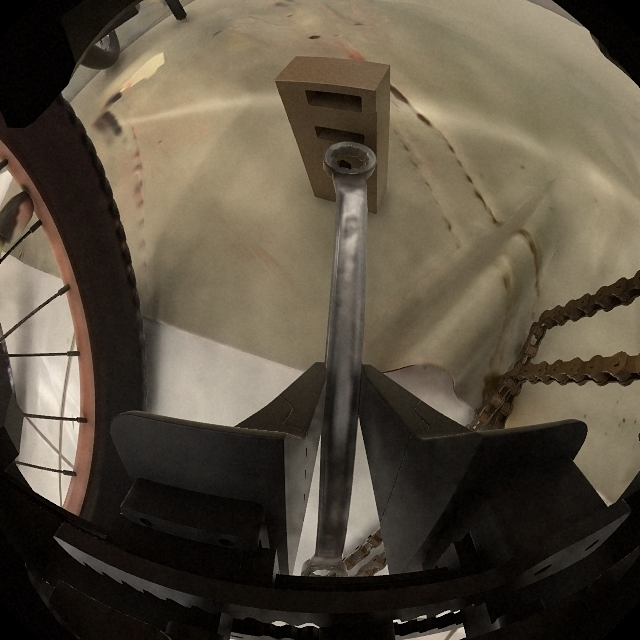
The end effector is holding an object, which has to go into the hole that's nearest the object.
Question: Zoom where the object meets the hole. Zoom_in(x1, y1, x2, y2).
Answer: zoom_in(170, 90, 450, 370)
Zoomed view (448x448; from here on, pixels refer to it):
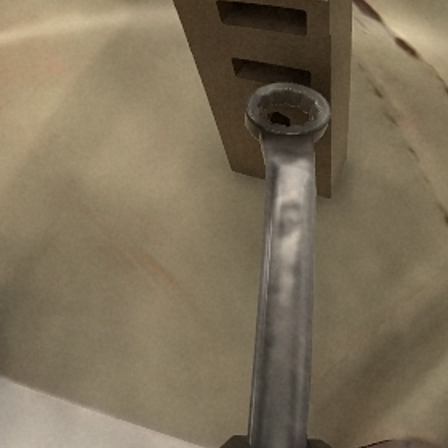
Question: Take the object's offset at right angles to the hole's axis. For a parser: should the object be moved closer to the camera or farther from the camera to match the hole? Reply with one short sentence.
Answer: It should be moved farther from the camera.
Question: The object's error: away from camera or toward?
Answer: Toward the camera.
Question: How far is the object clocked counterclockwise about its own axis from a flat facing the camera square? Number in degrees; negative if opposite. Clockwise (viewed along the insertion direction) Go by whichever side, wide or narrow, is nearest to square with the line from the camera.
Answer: -3
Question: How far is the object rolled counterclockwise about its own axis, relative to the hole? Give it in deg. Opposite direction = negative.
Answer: -10
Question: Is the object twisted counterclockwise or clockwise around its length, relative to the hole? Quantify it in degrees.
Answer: clockwise, 10 degrees
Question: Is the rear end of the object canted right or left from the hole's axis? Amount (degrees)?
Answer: right, 19 degrees
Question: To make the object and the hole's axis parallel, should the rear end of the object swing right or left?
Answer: left
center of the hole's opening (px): (271, 74)
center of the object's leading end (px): (287, 89)
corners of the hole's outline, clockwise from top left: (230, 57), (310, 71), (311, 92), (235, 77)
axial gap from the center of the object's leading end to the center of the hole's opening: 5.0 mm
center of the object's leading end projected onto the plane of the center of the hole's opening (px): (292, 78)
